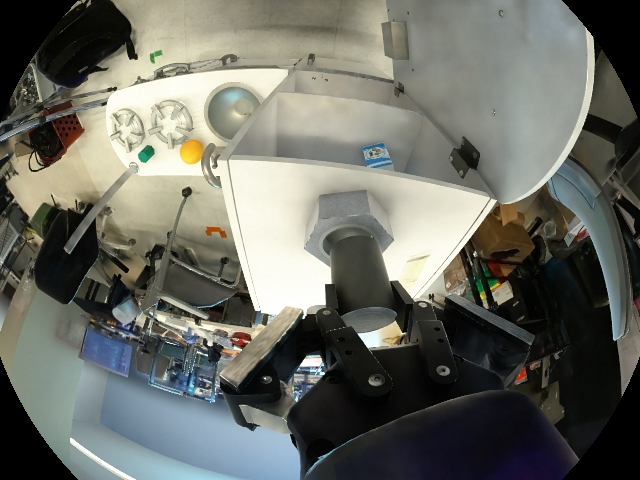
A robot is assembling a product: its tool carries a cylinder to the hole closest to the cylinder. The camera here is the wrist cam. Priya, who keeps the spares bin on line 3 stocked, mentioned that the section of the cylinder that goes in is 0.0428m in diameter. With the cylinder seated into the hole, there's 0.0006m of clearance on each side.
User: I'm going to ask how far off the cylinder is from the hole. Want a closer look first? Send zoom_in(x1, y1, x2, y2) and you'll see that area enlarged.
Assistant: zoom_in(270, 200, 450, 380)
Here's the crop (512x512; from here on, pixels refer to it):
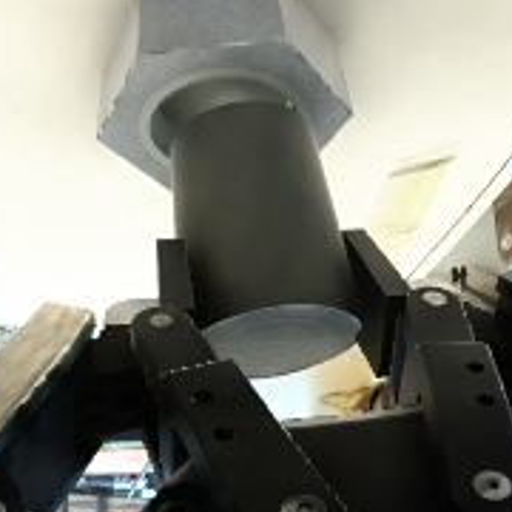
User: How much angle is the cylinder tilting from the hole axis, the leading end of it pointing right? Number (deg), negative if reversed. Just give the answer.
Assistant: -4.3
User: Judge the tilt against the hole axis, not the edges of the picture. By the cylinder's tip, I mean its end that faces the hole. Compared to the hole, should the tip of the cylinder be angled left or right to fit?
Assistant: Right.
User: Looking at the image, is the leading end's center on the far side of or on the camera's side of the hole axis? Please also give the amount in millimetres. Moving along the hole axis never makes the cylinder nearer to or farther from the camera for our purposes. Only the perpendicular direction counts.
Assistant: Far side, 2 mm
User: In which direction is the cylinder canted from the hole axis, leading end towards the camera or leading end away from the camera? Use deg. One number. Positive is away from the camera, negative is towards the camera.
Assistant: 2.3
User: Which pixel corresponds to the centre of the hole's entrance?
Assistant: [223, 128]
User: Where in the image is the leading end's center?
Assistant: [242, 149]
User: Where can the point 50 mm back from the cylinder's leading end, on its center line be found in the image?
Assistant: [267, 302]
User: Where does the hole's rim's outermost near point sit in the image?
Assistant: [219, 77]
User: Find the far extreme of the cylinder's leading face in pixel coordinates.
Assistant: [244, 192]
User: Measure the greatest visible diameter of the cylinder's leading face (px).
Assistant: 145 px
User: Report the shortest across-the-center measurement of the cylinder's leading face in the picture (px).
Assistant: 93 px
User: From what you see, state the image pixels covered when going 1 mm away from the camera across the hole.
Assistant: 2.1
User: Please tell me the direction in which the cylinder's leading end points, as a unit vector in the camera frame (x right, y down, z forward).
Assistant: [-0.04, -0.72, 0.69]
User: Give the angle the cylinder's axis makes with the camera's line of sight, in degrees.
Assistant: 50.6°
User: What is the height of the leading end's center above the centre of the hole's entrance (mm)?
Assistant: 7 mm
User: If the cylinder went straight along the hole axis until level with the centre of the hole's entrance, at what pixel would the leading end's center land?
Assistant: [240, 131]
